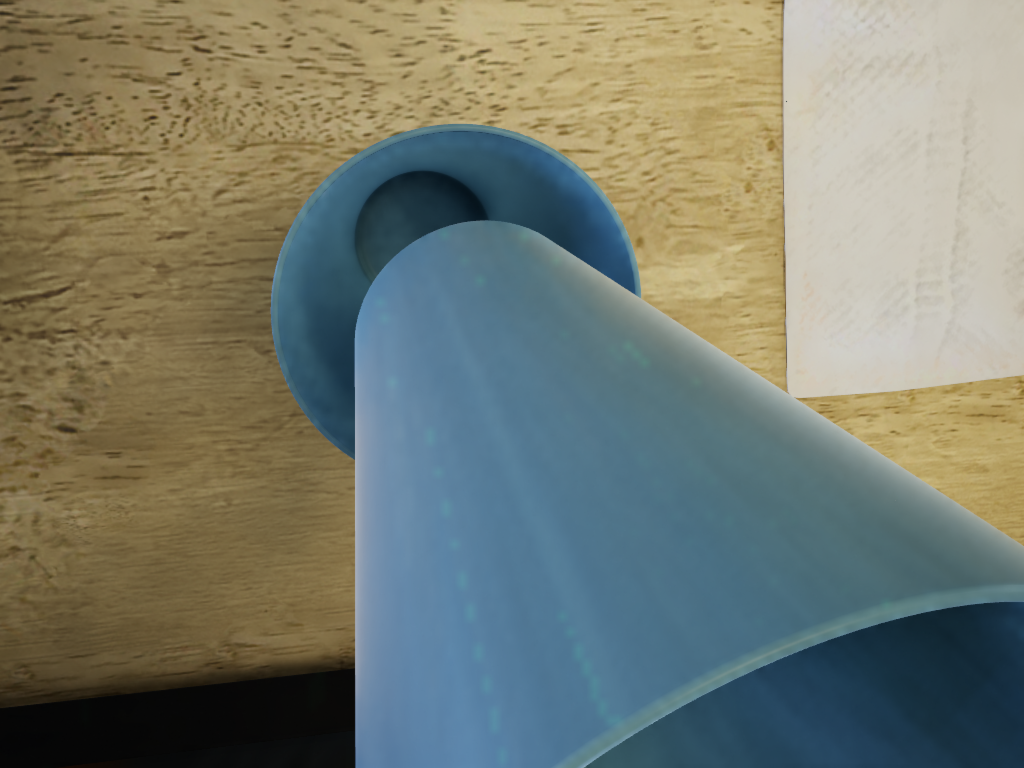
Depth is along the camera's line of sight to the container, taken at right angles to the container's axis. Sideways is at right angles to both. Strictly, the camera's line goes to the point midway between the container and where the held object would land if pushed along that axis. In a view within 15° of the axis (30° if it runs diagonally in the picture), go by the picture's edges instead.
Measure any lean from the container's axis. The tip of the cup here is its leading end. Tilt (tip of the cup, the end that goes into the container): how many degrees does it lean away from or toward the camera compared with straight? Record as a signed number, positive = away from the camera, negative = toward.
-16°
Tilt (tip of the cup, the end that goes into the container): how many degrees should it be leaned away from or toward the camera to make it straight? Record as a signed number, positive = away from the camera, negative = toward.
16°
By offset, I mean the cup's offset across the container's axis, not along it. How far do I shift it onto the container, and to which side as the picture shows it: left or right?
0.7 mm to the left
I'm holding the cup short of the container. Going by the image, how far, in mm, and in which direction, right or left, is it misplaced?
0.7 mm, right
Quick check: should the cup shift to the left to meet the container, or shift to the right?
It should shift to the left.
